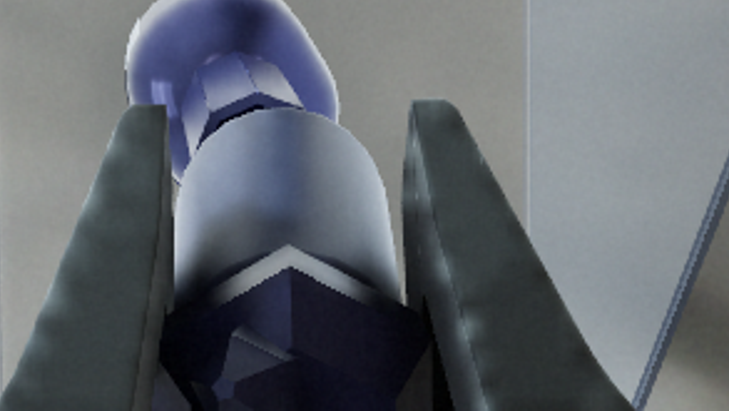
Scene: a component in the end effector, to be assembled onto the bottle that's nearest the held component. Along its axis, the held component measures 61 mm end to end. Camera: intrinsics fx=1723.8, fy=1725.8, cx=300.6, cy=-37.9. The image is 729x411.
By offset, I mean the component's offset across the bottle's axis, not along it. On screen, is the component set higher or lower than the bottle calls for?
higher
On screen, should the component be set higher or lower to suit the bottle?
lower
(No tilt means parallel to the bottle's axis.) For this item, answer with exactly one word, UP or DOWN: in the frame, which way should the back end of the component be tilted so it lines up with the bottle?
UP
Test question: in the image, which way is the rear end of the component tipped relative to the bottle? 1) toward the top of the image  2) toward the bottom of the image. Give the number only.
2
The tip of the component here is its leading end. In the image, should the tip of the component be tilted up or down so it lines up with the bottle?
down
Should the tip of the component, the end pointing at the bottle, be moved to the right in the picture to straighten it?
No
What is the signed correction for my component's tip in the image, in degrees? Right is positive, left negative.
-4°
